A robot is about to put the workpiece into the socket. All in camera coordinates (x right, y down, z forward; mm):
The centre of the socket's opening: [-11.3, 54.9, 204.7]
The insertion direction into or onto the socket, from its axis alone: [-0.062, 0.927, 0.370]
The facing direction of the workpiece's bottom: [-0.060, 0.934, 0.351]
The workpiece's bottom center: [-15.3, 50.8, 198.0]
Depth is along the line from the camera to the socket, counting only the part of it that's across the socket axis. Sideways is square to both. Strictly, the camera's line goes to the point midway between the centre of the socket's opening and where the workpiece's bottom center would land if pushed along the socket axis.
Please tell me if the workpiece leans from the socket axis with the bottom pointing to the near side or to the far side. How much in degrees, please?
Near side, 1°
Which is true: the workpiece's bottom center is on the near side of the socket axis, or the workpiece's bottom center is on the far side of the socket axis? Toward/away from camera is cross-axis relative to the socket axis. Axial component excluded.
Near side
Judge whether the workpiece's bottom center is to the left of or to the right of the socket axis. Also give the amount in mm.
Left, 4.5 mm
